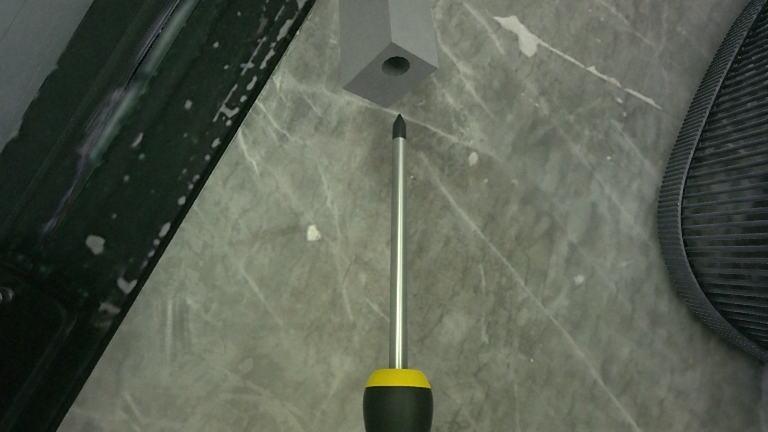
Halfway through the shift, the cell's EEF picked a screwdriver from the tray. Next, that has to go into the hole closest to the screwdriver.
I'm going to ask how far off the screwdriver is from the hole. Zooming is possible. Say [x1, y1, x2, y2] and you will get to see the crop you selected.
[310, 20, 470, 180]
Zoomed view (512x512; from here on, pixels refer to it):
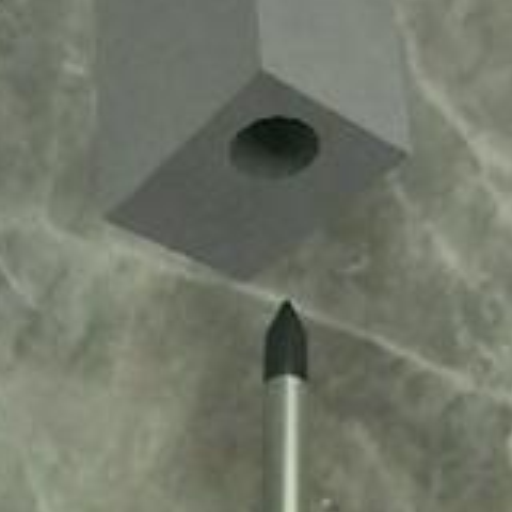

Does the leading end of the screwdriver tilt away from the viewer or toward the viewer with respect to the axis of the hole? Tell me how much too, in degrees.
Away, 5.0°

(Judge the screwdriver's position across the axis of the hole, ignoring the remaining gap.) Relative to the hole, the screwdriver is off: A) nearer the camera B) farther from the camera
B

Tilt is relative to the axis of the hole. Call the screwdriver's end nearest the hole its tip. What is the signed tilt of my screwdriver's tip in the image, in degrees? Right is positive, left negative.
4.1°

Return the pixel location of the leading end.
[286, 302]

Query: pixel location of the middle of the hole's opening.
[274, 149]

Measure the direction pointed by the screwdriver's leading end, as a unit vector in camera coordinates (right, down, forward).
[0.02, -0.90, 0.44]

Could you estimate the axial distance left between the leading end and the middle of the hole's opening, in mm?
19.2 mm

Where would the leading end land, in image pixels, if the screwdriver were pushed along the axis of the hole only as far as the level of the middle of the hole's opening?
[276, 183]
